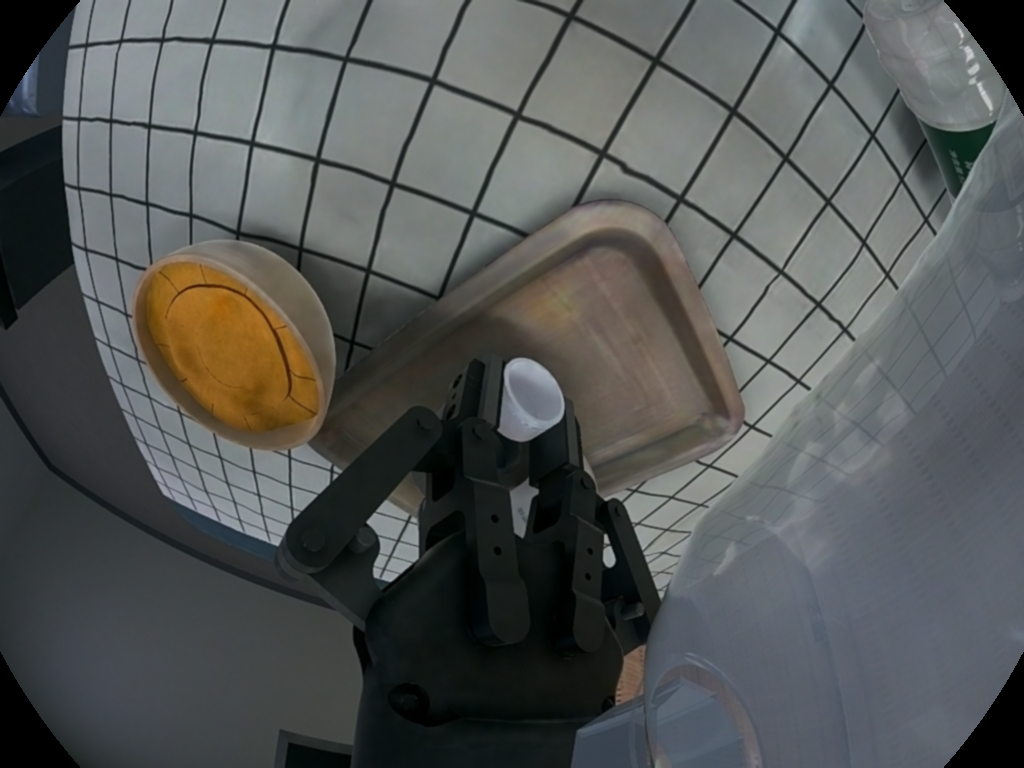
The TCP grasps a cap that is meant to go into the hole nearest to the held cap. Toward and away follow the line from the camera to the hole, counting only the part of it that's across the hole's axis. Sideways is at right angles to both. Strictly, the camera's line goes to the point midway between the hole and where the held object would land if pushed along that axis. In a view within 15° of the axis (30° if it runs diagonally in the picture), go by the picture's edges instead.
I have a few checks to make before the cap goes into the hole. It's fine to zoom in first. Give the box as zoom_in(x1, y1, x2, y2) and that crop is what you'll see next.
zoom_in(430, 380, 570, 520)
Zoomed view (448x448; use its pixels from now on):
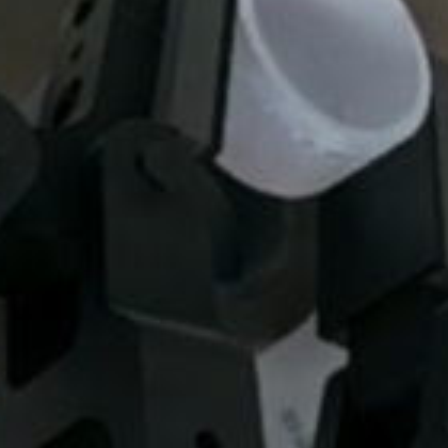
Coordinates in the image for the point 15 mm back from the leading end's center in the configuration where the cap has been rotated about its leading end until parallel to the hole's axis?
(331, 28)
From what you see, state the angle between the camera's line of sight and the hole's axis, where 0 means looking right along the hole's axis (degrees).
50°
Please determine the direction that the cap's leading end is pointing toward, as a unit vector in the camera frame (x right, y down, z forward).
[-0.60, 0.49, 0.63]
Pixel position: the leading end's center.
(259, 94)
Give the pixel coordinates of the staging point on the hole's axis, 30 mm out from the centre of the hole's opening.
(332, 57)
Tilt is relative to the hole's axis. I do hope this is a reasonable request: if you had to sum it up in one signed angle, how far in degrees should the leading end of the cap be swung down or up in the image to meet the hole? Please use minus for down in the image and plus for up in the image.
-4°
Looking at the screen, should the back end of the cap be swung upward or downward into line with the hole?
upward
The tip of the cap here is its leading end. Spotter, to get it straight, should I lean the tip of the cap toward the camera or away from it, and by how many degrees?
Toward the camera, 6°
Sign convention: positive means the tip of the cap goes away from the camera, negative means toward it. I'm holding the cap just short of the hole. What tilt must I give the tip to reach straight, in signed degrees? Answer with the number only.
-6
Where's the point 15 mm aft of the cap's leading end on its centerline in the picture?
(331, 39)
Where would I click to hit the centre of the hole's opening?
(194, 181)
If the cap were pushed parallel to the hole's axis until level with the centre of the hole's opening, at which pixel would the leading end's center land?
(187, 160)
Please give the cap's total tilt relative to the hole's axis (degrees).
8°
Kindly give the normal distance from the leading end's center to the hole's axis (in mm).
3.5 mm
